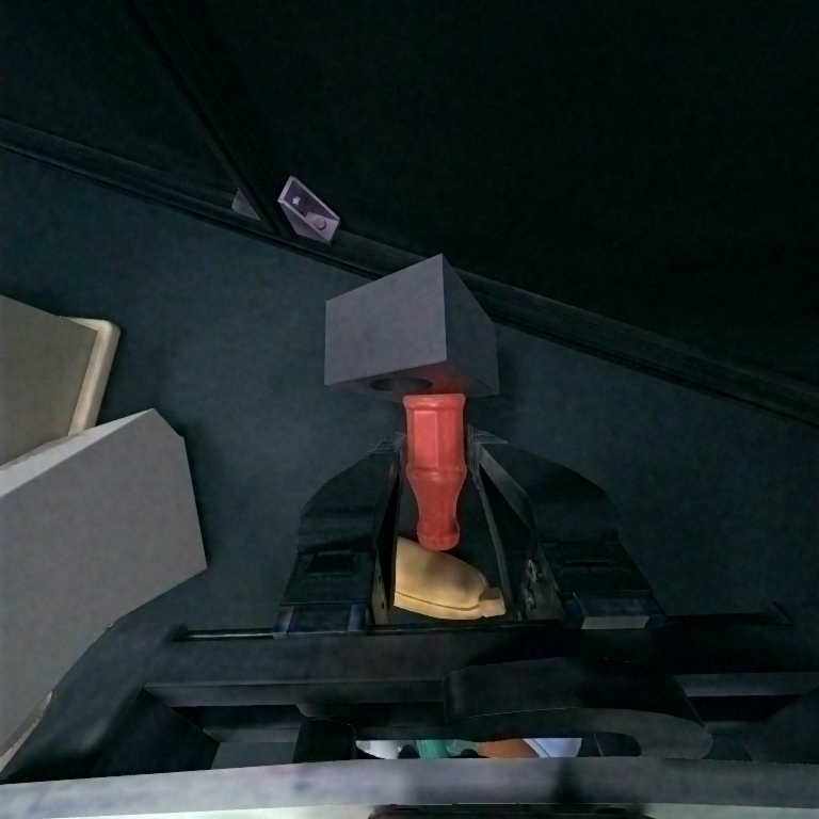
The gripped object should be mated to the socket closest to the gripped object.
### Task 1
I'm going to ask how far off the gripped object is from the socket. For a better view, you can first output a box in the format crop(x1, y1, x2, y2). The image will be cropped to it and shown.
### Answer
crop(250, 280, 590, 620)
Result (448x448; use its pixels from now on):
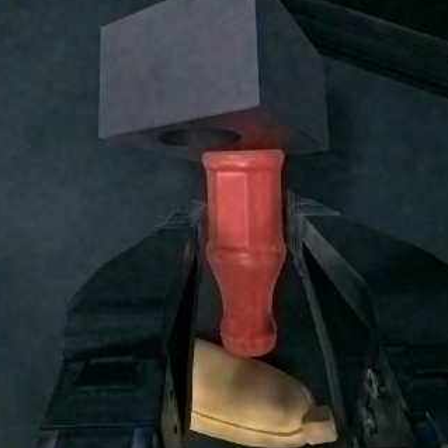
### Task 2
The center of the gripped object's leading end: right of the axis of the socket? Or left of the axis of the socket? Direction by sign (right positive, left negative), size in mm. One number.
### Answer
+16
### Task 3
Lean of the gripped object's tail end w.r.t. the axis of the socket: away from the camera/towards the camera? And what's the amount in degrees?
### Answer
away, 12°
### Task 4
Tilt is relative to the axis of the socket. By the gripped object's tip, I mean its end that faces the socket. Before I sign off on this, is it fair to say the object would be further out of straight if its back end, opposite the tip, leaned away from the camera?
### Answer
Yes
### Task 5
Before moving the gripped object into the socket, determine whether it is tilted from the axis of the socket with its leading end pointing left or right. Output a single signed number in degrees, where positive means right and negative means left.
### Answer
-1
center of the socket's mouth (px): (199, 138)
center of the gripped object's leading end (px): (242, 150)
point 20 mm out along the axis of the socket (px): (200, 191)
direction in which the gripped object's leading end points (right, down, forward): [-0.04, -1.00, -0.05]
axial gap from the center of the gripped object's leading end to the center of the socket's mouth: 5 mm
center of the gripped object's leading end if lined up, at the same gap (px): (199, 151)
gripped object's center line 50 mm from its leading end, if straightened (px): (247, 289)
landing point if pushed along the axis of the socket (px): (242, 137)
